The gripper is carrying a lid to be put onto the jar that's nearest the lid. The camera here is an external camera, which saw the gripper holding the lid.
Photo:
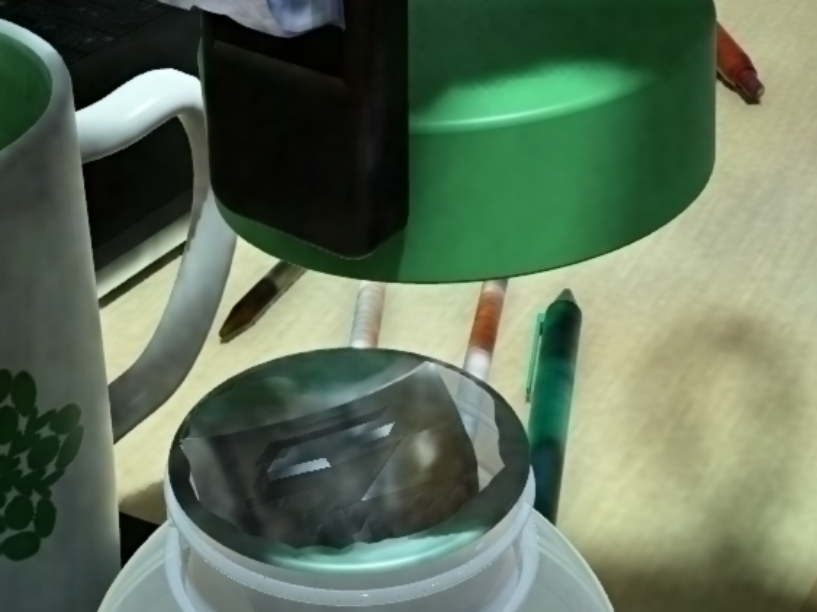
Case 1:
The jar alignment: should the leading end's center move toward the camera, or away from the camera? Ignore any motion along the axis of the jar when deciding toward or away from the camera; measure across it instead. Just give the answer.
toward
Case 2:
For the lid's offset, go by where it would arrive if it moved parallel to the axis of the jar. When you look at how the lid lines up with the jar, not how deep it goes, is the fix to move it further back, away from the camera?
No
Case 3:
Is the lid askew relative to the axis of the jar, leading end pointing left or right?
right
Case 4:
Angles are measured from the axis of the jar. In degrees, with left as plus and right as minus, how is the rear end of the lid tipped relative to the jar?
+4.0°
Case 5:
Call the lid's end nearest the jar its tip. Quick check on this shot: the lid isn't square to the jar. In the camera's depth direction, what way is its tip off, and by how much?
Toward the camera, 3.6°
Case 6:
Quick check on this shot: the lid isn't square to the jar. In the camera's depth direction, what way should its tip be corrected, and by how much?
Away from the camera, 3.6°
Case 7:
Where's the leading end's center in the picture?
[460, 163]
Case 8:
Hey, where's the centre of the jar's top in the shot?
[348, 446]
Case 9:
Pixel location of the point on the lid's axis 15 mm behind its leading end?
[453, 43]
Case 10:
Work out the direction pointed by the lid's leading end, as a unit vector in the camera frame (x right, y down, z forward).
[0.10, 0.79, 0.61]
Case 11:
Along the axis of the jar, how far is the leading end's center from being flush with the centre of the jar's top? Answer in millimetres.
37 mm
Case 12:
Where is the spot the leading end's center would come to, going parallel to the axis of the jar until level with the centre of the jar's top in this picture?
[454, 411]
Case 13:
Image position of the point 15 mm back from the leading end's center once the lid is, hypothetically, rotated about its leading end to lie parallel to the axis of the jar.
[462, 46]
